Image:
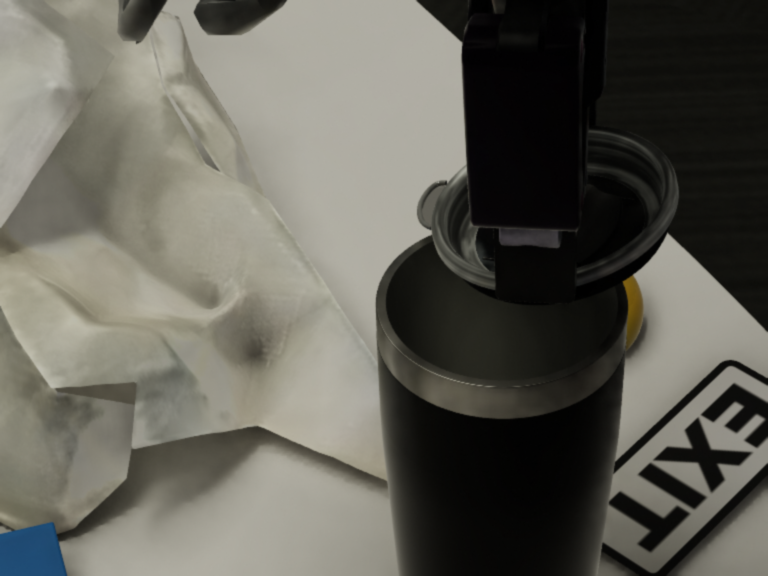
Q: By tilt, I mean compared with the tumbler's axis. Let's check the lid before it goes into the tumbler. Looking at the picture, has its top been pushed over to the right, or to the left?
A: Left
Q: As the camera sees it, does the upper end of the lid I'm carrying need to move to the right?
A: Yes
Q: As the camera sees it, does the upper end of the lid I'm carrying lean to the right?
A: No
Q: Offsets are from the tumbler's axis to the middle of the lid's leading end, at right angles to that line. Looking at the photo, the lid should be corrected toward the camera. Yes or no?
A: Yes
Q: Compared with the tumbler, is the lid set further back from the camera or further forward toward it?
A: Further back
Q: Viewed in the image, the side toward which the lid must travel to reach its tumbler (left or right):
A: Left
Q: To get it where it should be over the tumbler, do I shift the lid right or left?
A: left
